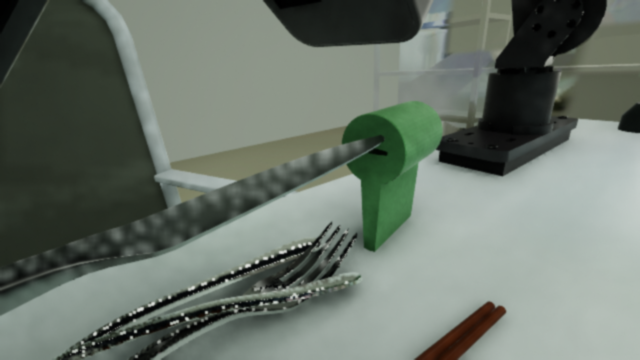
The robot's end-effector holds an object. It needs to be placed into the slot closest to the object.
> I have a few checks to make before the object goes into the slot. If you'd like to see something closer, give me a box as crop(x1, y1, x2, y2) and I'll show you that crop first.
crop(250, 30, 460, 240)
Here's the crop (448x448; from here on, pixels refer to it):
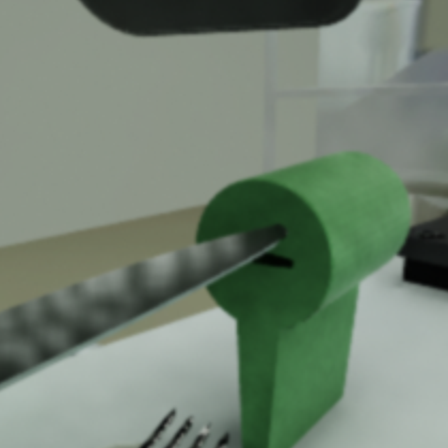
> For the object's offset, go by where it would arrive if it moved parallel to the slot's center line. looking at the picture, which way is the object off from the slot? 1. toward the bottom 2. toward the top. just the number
2
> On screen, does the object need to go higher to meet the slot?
No
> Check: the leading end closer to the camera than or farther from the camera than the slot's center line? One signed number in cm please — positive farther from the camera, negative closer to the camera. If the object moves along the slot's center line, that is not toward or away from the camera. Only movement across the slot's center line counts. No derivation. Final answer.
-1.5
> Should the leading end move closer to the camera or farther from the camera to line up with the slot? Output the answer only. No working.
farther
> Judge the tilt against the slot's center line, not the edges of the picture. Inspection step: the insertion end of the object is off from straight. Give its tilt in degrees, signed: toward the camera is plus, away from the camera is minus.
2°
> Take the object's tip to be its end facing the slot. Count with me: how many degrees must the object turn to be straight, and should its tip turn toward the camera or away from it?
2 degrees, away from the camera.
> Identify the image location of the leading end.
(281, 226)
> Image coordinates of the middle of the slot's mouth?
(258, 257)
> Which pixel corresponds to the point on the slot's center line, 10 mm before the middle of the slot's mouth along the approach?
(235, 268)
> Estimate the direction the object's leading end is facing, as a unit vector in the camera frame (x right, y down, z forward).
[0.65, -0.32, 0.69]
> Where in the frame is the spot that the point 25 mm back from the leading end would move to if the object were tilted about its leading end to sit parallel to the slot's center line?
(214, 255)
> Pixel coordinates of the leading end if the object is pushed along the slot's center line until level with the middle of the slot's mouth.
(304, 216)
